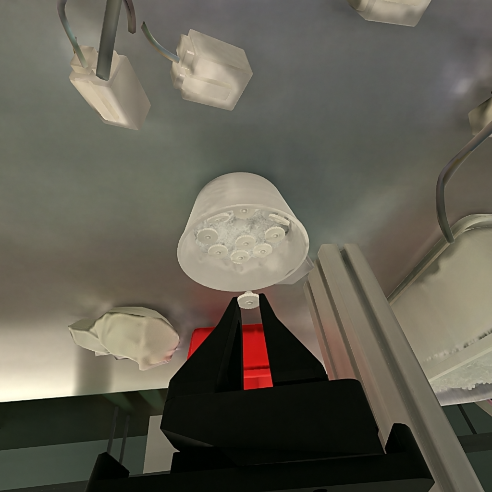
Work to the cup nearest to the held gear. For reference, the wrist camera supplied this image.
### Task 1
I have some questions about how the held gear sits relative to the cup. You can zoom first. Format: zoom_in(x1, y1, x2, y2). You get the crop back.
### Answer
zoom_in(130, 140, 390, 400)
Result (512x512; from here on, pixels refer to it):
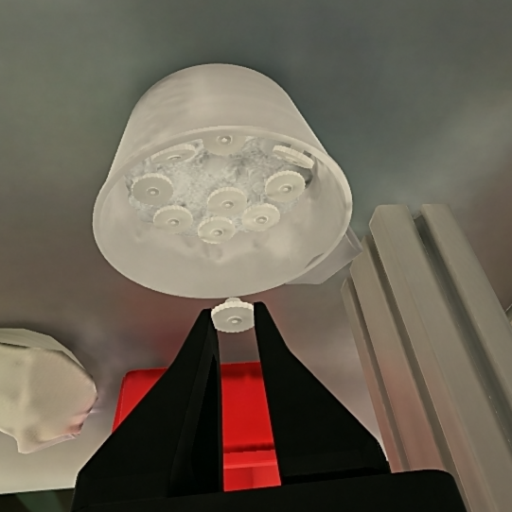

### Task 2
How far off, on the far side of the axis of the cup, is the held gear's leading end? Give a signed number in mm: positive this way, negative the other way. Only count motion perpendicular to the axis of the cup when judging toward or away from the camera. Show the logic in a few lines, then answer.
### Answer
Leading end at (233, 301), cup at (224, 229)
Gap along the axis ≈ 28.3 mm
Pushed straight in, it lands at (225, 235)
Its miss has a component of 6.2 px away from the camera
Scale that way ≈ 1.72 px/mm
Offset = 6.2 / 1.72 = 3.6 mm
Answer: 3.6

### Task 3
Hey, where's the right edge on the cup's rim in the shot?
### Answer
(345, 215)

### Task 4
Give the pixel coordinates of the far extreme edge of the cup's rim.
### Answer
(232, 294)

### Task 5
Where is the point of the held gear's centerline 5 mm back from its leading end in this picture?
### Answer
(234, 314)

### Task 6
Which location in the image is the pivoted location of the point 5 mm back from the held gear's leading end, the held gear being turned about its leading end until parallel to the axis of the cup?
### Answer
(234, 314)
